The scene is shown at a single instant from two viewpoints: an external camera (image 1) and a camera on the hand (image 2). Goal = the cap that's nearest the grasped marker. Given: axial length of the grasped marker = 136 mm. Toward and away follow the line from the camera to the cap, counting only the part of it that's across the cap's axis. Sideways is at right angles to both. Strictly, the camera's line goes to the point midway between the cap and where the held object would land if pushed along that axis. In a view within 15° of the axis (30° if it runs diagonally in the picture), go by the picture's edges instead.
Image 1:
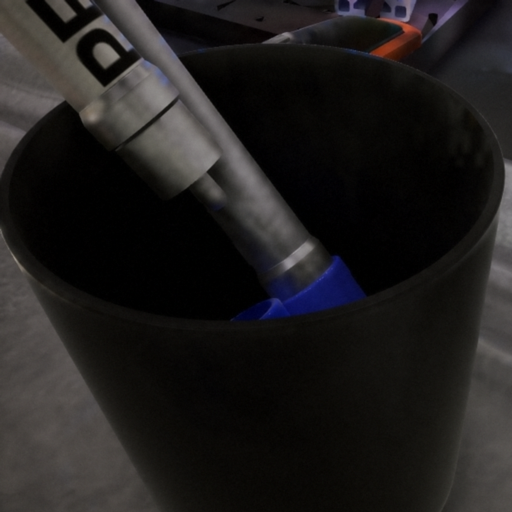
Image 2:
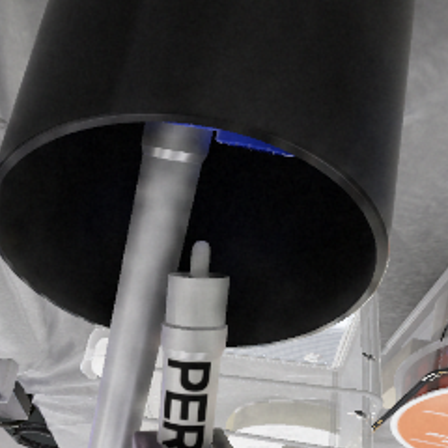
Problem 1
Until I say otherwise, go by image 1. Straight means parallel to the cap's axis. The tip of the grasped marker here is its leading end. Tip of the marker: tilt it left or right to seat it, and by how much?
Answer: Left by 8°
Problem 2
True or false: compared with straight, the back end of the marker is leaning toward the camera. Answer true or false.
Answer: true
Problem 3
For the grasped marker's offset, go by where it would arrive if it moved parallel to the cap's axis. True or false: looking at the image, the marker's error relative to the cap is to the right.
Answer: True
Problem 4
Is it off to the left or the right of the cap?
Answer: right
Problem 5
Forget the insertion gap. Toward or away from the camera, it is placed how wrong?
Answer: Too much toward the camera
